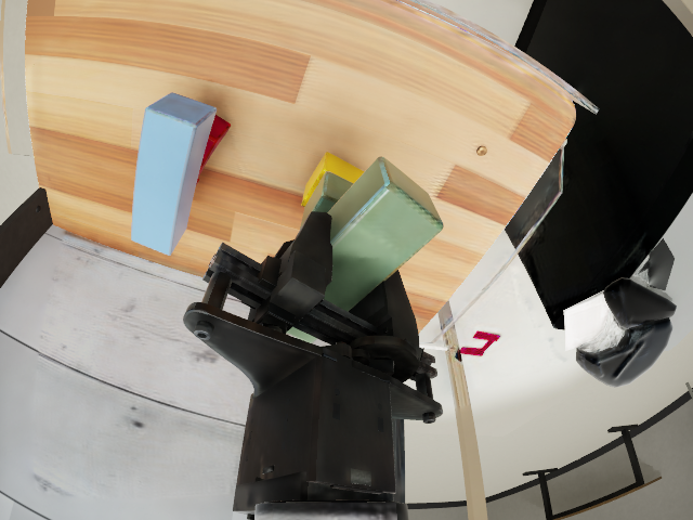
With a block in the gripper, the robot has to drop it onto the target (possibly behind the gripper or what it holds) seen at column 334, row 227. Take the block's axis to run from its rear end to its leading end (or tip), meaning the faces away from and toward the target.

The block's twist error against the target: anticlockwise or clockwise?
The twist error is clockwise.

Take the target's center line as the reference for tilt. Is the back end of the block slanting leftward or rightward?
It slants rightward.

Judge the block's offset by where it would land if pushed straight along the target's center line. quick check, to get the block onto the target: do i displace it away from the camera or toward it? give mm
away from the camera, 5.8 mm

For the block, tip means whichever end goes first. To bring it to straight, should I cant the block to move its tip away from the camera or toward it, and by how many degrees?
Tip toward the camera, 3.8°

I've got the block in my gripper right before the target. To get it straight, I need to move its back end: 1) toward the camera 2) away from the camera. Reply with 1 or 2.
2

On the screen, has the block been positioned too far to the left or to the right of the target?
It has been positioned too far to the right.

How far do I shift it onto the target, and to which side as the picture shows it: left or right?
4.3 mm to the left
